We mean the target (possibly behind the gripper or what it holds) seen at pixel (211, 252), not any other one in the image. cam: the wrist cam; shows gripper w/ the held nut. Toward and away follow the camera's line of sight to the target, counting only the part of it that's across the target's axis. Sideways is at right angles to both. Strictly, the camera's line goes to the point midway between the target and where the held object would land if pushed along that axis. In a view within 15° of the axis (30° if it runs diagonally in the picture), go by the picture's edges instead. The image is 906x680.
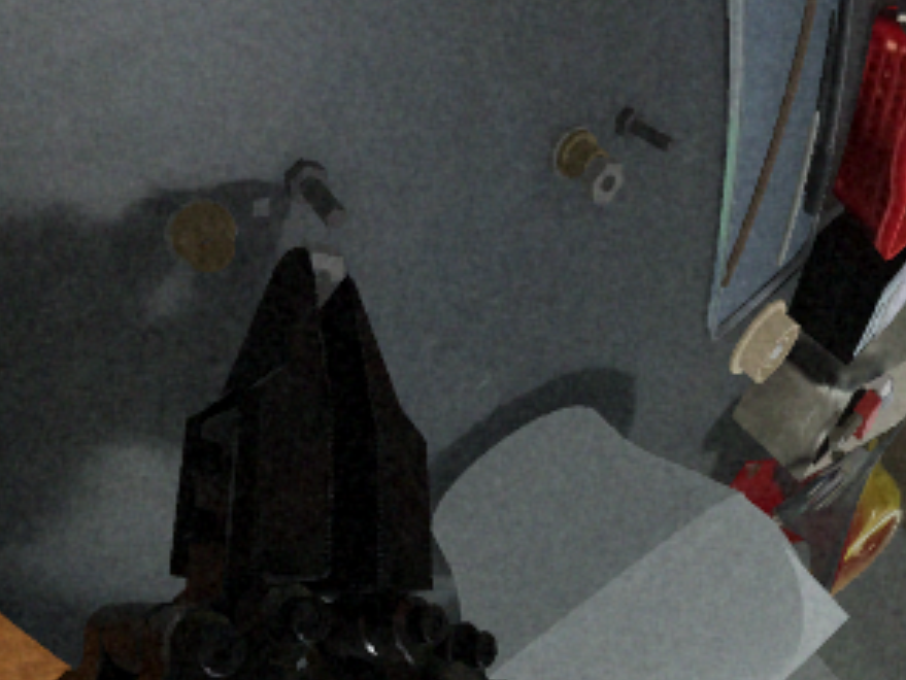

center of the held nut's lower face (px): (308, 267)
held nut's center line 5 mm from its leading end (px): (317, 280)
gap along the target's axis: 12.3 mm
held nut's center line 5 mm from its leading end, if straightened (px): (318, 282)
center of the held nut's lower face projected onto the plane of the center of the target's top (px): (288, 236)
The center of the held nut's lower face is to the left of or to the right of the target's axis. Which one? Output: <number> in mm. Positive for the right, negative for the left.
15.5
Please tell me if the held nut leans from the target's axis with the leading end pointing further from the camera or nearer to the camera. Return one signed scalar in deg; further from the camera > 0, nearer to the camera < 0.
4
